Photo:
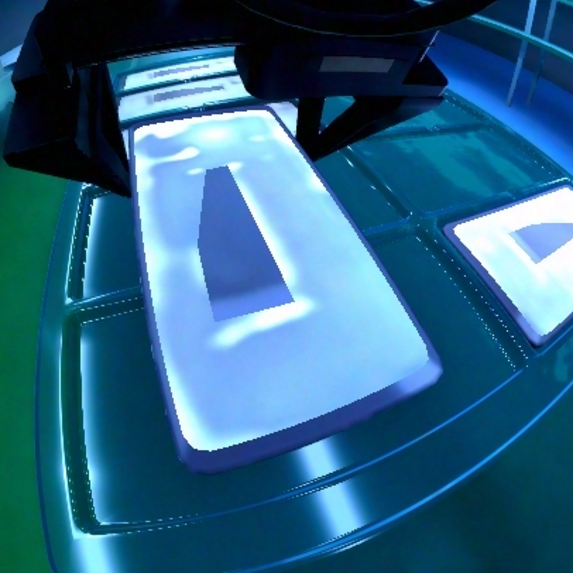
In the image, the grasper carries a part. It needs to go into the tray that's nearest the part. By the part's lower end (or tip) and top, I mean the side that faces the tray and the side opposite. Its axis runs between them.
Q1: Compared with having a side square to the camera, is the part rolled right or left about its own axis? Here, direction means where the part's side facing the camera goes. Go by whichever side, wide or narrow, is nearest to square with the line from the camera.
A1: Right
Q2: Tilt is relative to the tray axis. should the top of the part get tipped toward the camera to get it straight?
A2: no
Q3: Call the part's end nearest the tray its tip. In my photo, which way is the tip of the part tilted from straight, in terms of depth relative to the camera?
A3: Away from the camera
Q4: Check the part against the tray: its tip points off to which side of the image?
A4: Left
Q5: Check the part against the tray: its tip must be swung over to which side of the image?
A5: Right
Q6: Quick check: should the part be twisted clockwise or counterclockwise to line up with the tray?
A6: clockwise
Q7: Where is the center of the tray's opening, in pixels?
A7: (256, 263)
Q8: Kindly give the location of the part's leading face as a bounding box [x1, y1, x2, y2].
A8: [129, 109, 444, 482]
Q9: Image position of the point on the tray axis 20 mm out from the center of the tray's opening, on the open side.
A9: (254, 231)
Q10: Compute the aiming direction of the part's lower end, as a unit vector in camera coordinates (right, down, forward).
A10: [-0.08, 0.66, 0.75]
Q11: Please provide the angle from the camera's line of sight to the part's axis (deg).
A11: 43.9°
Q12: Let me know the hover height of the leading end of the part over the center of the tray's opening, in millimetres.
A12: 25.7 mm
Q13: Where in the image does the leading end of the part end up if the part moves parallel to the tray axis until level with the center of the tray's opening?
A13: (245, 261)
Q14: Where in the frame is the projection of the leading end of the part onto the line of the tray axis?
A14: (253, 220)
